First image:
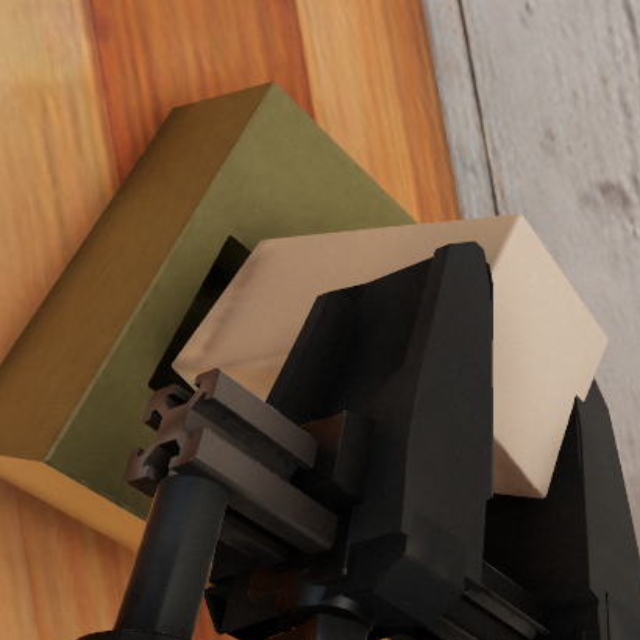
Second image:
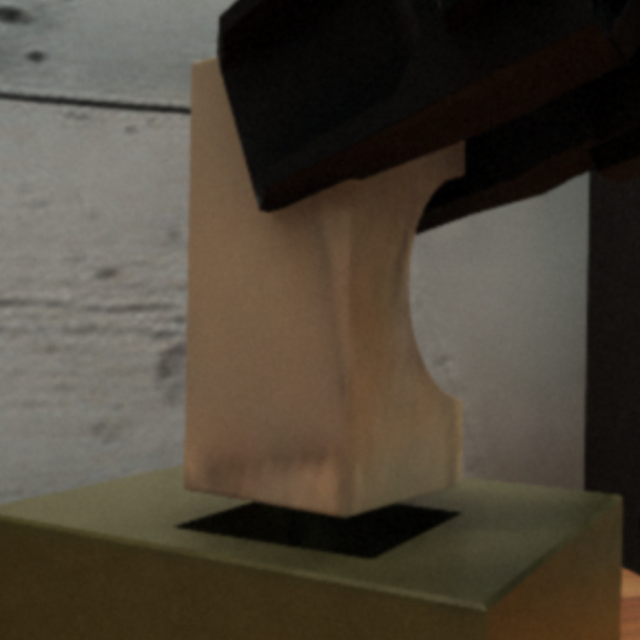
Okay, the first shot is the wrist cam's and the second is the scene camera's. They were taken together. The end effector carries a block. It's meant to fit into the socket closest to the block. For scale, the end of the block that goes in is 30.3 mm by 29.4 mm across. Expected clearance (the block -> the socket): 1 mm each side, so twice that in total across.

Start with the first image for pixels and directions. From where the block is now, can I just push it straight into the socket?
No. Roll the block 9° counterclockwise, as seen from its back end. Then guide it straight in.

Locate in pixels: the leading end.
[265, 351]

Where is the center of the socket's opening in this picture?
[249, 350]

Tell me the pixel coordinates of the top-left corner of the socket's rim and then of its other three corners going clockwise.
[230, 234], [336, 323], [269, 468], [144, 384]

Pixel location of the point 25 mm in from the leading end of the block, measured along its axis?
[355, 351]

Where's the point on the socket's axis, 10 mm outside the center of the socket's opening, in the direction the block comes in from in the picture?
[282, 351]

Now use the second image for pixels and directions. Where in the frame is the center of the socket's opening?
[324, 519]

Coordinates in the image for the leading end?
[325, 488]

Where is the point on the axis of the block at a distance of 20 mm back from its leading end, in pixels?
[326, 353]

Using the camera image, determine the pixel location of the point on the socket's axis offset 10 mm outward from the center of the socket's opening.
[325, 452]

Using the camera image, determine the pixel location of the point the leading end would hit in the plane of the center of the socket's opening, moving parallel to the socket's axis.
[325, 519]

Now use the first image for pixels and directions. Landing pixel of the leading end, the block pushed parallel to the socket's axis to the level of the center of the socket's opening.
[249, 351]
